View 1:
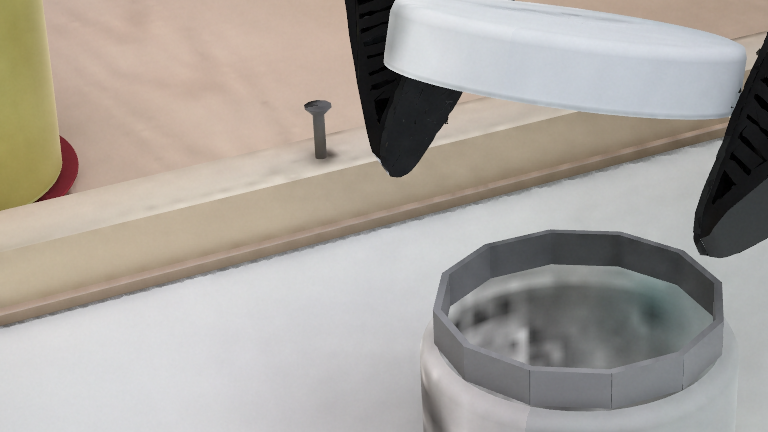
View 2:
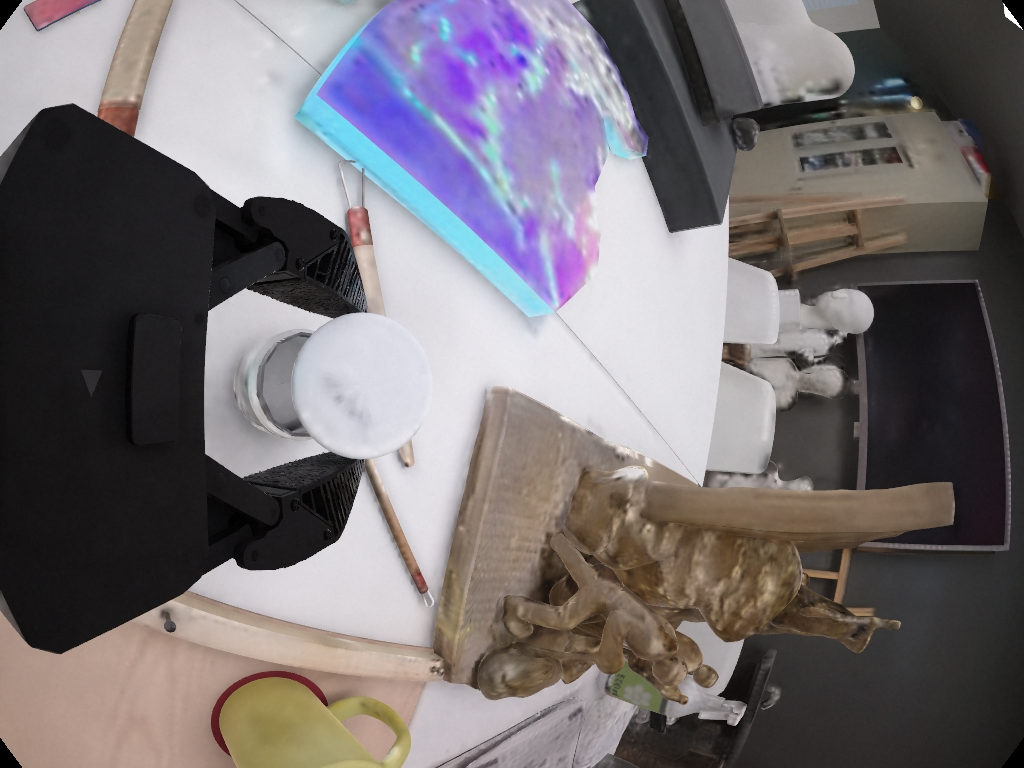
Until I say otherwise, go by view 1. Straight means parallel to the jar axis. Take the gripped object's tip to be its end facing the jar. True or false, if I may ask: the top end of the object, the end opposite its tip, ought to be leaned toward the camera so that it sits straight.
True
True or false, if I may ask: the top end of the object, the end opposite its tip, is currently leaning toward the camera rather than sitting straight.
False
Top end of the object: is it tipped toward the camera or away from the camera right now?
away
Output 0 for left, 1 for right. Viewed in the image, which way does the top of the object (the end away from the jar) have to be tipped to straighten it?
0
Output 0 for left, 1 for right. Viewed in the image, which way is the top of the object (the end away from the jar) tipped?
1
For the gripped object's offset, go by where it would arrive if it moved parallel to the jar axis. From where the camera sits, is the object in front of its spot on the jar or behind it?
in front
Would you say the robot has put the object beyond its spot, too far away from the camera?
No
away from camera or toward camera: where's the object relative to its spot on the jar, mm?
toward camera, 5.5 mm
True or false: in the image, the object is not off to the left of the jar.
False
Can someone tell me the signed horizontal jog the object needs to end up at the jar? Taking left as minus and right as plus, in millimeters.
+3.5 mm
